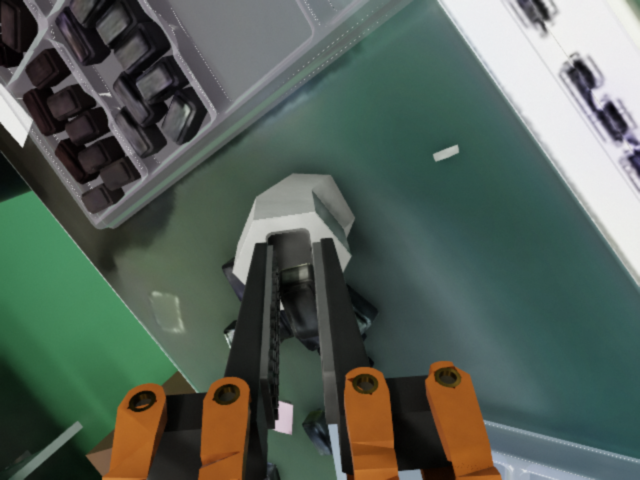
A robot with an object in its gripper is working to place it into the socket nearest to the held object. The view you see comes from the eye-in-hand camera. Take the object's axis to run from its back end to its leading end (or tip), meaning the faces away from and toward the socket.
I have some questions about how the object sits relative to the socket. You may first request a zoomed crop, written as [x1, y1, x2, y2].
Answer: [200, 210, 360, 370]
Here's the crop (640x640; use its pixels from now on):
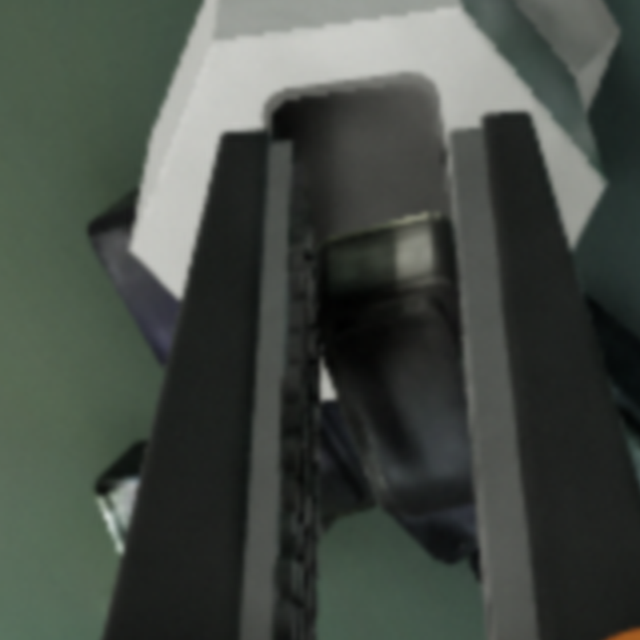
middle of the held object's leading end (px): (415, 331)
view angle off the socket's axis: 28 degrees
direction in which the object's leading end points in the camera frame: [-0.06, -0.52, 0.85]
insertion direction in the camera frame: [-0.07, -0.42, 0.91]

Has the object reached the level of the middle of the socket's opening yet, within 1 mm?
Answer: no
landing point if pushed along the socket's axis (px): (408, 249)

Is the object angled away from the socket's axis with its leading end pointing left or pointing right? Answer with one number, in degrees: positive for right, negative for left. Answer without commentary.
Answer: +1

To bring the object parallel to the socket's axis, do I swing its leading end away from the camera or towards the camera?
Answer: away

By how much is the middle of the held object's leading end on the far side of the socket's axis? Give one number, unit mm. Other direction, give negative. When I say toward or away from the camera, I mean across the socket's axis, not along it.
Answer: +4.2

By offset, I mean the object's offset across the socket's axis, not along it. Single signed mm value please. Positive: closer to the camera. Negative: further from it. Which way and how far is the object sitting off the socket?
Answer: -4.2

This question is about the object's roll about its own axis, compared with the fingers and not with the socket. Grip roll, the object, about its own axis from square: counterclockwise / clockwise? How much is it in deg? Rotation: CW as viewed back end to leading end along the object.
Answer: counterclockwise, 12 degrees

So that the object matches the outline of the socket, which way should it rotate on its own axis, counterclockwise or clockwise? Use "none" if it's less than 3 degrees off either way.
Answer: clockwise

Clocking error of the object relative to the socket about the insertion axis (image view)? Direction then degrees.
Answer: CCW 8 deg

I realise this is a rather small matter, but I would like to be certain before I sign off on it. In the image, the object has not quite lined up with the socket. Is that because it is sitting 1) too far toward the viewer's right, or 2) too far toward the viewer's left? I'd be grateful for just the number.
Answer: 1

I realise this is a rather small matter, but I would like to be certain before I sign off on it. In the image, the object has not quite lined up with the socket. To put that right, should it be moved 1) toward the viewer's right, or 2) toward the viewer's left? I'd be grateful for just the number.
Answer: 2

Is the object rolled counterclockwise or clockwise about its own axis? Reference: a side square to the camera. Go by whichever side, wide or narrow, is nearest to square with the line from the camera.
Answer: counterclockwise
